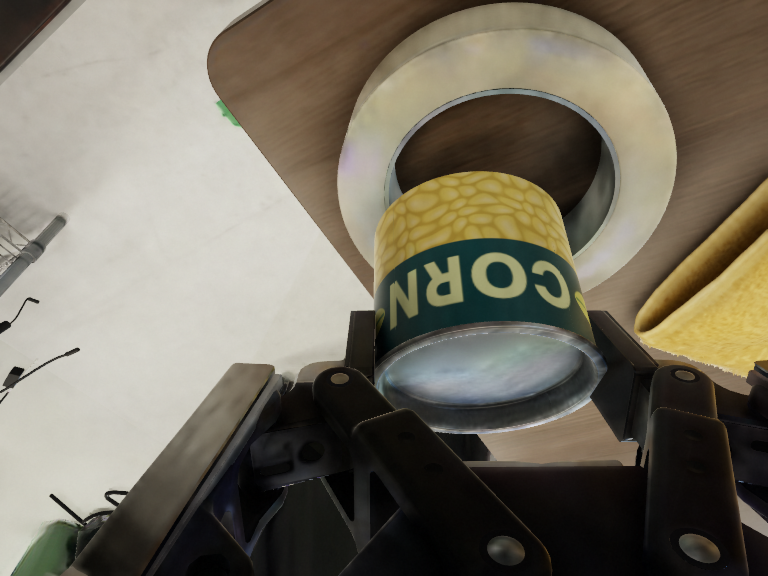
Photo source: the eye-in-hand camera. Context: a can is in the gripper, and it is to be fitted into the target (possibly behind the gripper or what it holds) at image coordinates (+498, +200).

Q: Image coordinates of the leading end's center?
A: (466, 240)
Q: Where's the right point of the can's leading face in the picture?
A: (562, 229)
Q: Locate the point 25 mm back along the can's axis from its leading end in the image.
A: (473, 300)
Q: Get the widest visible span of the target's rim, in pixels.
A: 228
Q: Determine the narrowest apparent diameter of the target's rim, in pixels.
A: 186
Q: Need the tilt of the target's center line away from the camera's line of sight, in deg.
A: 34
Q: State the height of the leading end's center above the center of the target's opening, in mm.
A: 12.4
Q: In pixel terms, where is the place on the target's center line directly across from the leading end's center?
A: (500, 221)
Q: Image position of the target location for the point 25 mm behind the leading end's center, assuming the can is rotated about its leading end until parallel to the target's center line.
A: (467, 290)
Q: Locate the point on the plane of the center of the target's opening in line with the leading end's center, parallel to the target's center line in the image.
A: (466, 219)
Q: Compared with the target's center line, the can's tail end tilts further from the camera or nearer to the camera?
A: Further
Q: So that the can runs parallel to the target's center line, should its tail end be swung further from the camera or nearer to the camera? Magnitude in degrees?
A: 12° nearer
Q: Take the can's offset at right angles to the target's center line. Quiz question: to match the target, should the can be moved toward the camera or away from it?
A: Toward it
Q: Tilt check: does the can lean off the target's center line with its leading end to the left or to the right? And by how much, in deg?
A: 4° left
